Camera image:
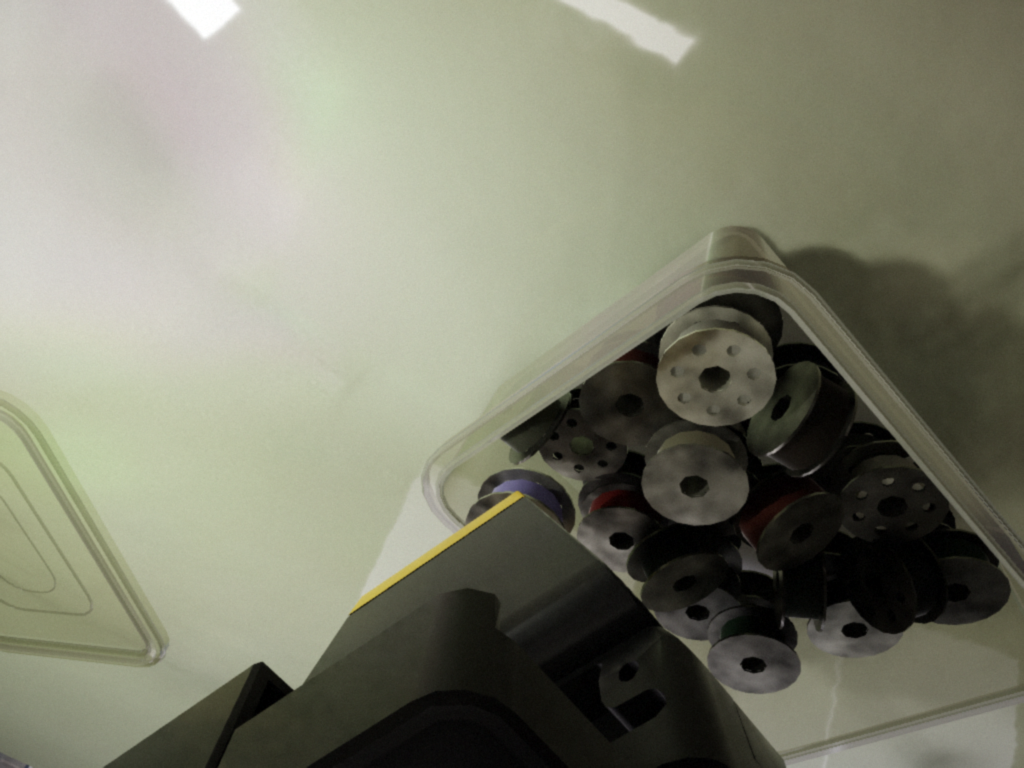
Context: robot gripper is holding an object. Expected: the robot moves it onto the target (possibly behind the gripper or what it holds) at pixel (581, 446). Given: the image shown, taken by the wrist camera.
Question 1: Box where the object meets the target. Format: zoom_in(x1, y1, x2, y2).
zoom_in(430, 350, 680, 600)
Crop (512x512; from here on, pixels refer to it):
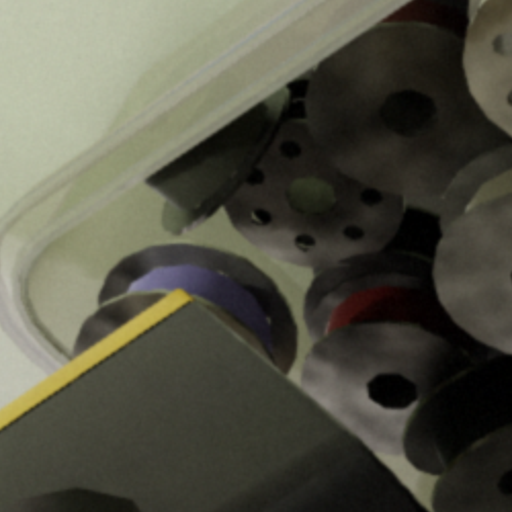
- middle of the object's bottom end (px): (197, 324)
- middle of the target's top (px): (310, 197)
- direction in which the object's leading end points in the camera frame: [0.26, -0.48, 0.84]
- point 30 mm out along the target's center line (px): (268, 389)
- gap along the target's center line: 0.0226 m
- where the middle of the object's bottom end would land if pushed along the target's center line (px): (236, 187)
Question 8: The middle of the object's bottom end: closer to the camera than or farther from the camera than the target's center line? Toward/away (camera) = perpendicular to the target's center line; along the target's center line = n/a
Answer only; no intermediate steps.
farther
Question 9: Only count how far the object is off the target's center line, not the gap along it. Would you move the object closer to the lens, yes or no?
Yes
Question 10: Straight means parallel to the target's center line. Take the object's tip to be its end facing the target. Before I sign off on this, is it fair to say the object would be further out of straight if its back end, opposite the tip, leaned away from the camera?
No
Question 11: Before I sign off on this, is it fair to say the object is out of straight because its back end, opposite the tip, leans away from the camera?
No
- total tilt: 6°
